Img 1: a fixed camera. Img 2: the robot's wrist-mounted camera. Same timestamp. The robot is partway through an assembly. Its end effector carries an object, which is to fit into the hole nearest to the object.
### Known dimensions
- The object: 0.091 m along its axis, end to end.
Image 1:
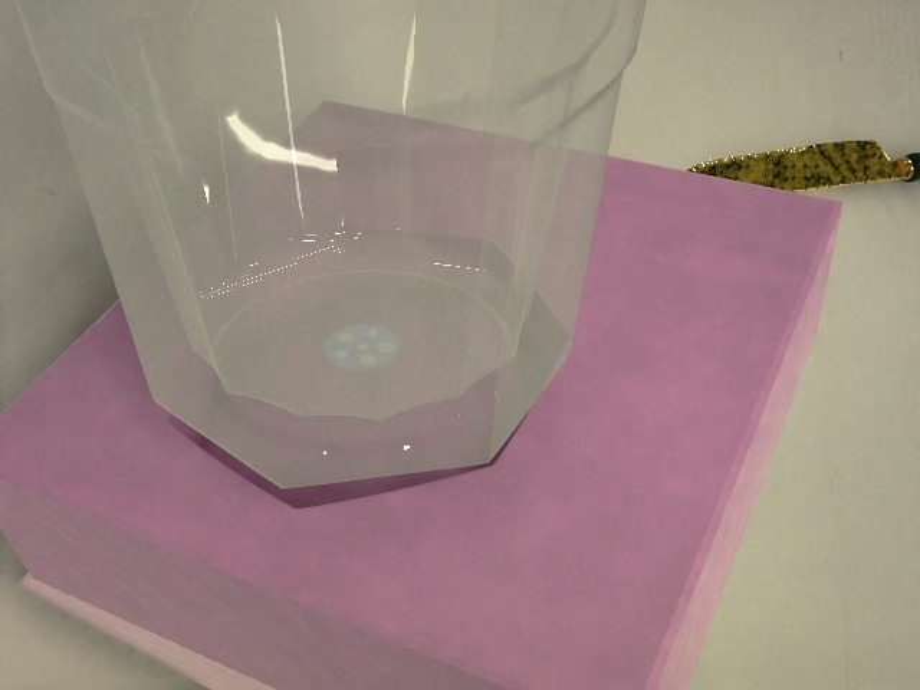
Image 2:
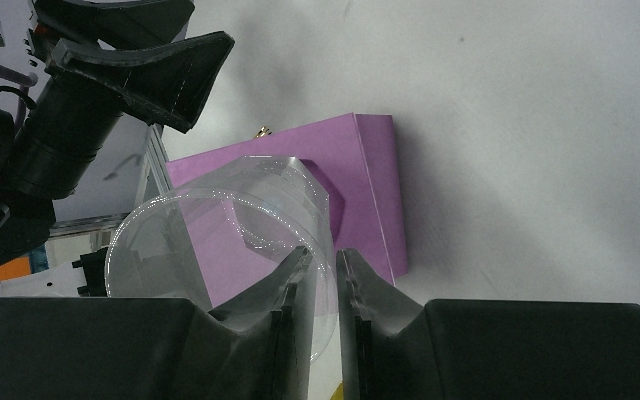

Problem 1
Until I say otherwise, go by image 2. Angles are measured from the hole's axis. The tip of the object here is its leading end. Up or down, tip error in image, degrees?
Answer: Up 10°
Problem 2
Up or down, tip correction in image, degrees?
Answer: Down 10°
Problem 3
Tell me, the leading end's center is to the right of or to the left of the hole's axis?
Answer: left
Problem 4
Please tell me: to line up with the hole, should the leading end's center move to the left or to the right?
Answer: right
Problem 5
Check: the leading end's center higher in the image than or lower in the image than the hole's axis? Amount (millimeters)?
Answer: higher, 6 mm
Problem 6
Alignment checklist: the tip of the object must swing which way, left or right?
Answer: right
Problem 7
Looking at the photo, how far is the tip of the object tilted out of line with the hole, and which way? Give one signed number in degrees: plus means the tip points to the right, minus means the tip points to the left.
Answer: -2°
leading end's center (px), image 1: (363, 353)
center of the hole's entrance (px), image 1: (365, 347)
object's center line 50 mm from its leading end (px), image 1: (345, 54)
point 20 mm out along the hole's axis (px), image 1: (346, 258)
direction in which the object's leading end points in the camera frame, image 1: [-0.01, 0.81, 0.58]
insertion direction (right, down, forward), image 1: [0.09, 0.71, 0.69]
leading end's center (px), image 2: (273, 205)
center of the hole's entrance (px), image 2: (288, 213)
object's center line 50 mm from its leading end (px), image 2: (249, 246)
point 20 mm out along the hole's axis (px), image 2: (280, 221)
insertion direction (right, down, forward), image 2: [0.12, -0.20, 0.97]
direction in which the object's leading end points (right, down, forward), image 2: [0.10, -0.36, 0.93]
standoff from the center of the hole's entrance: 8 mm
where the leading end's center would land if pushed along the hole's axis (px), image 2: (276, 202)
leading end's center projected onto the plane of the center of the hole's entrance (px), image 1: (370, 386)
